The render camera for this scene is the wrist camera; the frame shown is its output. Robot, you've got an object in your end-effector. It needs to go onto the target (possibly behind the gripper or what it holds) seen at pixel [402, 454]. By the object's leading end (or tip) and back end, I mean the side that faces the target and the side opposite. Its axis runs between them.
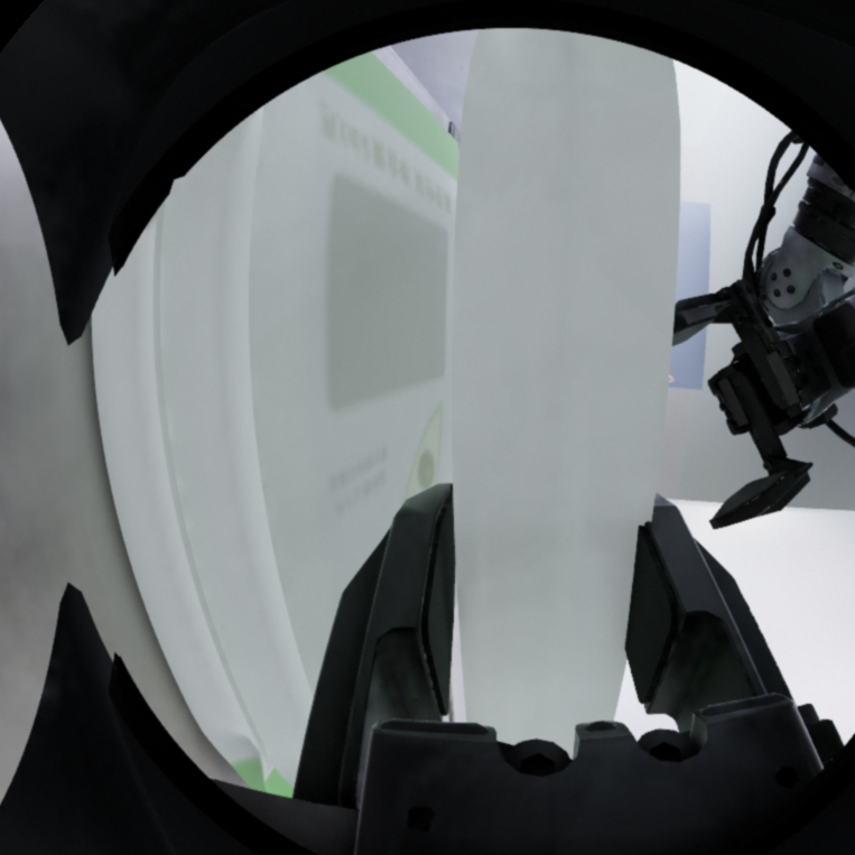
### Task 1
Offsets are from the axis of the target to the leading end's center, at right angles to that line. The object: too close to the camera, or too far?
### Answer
Too close
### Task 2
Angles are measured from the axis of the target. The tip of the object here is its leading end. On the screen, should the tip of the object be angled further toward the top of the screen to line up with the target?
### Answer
Yes
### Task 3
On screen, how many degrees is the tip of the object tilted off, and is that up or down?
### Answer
4°, down
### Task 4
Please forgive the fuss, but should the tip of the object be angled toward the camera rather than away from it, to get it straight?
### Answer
No
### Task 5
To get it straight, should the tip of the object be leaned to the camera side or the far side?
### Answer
Lean it 13° to the far side.
